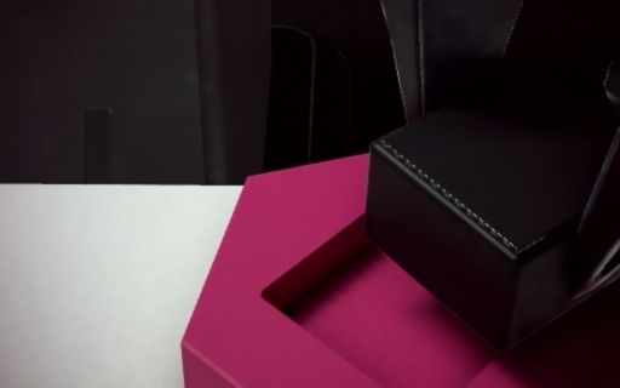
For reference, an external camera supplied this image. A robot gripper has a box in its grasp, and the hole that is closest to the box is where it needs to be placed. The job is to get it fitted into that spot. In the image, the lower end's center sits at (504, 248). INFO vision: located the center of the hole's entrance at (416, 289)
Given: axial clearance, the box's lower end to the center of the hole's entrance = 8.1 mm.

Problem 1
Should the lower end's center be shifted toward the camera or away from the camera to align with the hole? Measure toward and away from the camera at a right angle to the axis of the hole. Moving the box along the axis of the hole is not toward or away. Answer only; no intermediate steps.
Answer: Toward

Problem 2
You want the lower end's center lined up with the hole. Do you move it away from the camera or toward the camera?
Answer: Toward

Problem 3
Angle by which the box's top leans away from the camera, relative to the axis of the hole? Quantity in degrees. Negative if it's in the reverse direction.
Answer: 1

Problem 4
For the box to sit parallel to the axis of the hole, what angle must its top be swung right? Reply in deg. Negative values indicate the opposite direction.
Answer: -1

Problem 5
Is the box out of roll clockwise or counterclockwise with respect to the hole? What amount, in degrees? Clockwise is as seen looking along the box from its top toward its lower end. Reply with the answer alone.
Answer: 8° clockwise
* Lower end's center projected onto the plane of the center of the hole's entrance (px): (500, 271)
